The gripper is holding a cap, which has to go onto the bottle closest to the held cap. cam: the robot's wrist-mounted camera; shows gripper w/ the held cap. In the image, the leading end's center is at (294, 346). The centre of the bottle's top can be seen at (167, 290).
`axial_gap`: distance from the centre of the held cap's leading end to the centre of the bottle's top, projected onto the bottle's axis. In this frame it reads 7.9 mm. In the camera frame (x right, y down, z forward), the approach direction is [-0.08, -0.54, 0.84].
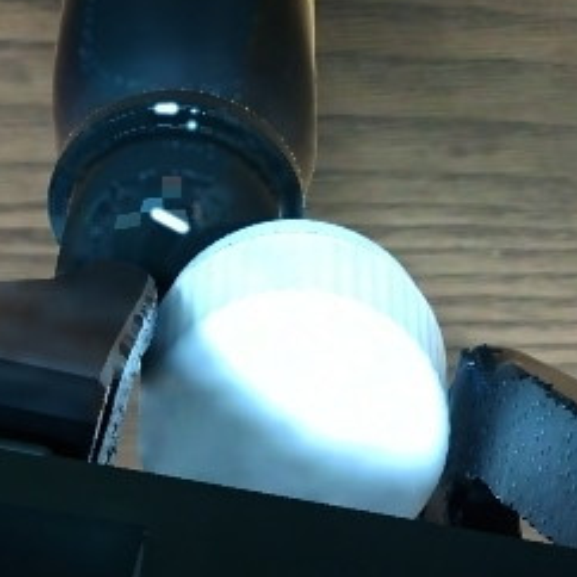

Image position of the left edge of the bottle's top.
(52, 284)
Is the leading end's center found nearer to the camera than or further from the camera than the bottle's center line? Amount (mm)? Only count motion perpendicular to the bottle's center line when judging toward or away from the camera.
further, 1 mm
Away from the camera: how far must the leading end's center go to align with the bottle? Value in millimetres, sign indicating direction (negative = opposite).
-1
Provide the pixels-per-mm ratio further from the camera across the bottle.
7.4
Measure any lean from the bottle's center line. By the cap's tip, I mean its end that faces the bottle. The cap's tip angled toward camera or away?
away
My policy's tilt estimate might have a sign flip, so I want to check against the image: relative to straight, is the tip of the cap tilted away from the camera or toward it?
The tip is tilted away from the camera.
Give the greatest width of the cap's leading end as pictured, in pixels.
276 px
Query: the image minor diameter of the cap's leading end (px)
250 px
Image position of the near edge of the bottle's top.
(170, 196)
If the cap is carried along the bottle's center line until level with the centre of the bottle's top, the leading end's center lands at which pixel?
(294, 301)
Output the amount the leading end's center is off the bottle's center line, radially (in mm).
14 mm
